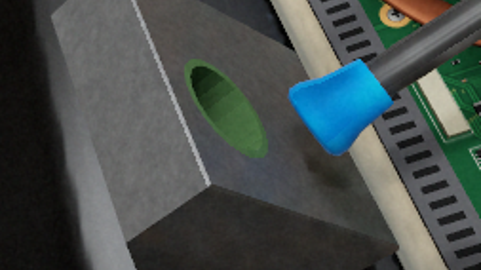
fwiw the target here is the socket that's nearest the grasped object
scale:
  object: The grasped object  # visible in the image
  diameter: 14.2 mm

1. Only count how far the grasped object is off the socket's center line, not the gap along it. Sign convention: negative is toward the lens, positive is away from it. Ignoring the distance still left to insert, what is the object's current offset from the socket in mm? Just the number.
4
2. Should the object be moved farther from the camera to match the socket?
No
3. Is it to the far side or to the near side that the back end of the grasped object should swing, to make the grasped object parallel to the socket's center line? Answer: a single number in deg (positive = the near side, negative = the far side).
14
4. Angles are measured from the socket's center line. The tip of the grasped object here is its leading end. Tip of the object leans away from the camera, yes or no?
No
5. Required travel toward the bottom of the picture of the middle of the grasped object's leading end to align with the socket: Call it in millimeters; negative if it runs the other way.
-11
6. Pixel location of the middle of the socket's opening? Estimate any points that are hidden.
(226, 107)
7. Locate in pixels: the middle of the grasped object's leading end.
(308, 125)
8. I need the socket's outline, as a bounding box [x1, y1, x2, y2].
[190, 65, 261, 150]
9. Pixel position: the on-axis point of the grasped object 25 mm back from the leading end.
(438, 40)
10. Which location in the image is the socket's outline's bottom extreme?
(258, 149)
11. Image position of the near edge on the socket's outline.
(209, 118)
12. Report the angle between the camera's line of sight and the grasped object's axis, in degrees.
86°
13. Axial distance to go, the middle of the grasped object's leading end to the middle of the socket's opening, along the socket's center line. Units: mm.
8 mm
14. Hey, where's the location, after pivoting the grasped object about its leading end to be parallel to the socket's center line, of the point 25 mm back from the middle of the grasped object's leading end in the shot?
(435, 39)
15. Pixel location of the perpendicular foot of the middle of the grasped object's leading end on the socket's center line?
(263, 80)
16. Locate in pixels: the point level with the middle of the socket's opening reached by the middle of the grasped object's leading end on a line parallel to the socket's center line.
(271, 150)
